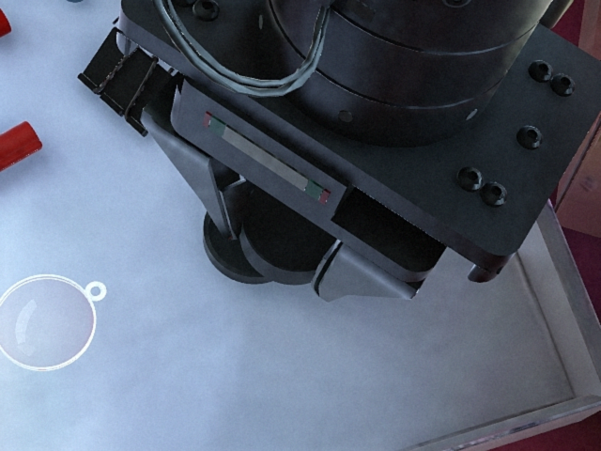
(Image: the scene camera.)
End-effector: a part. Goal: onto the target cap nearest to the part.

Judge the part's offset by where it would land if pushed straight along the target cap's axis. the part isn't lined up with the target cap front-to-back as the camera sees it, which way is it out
forward, toward the camera
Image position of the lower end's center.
(292, 235)
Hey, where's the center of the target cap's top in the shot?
(255, 227)
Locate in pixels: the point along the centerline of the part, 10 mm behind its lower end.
(296, 223)
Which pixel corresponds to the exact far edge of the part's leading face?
(303, 189)
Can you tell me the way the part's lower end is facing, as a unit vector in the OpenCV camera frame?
[-0.12, 0.36, 0.92]
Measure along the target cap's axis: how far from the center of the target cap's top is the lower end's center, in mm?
6 mm
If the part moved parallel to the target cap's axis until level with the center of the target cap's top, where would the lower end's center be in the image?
(289, 243)
